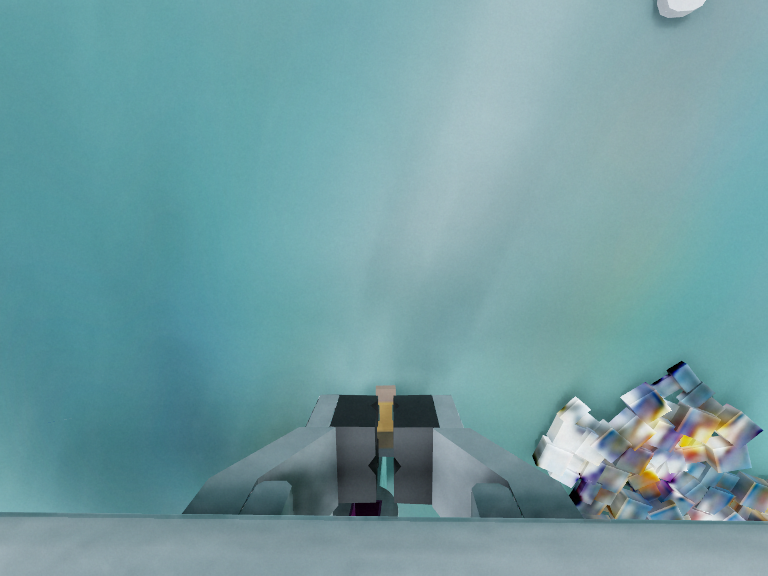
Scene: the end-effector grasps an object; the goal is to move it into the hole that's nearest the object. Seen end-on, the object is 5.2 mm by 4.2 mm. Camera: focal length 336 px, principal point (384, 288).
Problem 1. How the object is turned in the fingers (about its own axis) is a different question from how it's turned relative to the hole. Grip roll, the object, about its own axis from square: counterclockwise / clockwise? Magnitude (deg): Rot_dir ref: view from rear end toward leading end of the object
2.0° counterclockwise

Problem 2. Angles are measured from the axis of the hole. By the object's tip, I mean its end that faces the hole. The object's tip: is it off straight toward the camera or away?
Toward, by 4.9°.

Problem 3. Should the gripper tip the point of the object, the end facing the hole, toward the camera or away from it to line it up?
Away from it

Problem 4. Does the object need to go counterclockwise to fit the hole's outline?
No

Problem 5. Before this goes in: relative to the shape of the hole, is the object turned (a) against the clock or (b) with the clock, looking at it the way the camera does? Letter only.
a

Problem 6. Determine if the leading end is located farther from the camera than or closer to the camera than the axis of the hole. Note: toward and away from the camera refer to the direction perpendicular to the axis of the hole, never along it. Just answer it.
farther

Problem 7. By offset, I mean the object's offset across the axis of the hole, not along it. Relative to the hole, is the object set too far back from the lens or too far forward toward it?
Too far back from the lens, 6.4 mm.

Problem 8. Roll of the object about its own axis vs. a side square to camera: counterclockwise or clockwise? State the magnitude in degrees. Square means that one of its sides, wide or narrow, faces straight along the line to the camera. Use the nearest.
0.4° counterclockwise

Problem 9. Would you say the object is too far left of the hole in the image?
No

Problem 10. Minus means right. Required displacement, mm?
5.6 mm

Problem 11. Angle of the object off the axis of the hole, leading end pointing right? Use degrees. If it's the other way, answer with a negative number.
-0.2

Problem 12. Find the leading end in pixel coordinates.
(386, 451)

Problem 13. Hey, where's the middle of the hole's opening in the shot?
(365, 510)

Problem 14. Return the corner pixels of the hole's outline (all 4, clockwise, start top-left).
(354, 499), (379, 501), (377, 521), (350, 519)

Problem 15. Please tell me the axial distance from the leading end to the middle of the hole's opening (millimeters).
11.5

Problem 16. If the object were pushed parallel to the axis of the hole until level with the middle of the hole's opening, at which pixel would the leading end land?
(387, 487)

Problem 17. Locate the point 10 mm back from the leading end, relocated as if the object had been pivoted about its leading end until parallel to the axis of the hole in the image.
(386, 417)

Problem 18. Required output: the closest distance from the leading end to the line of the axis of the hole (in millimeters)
8.5
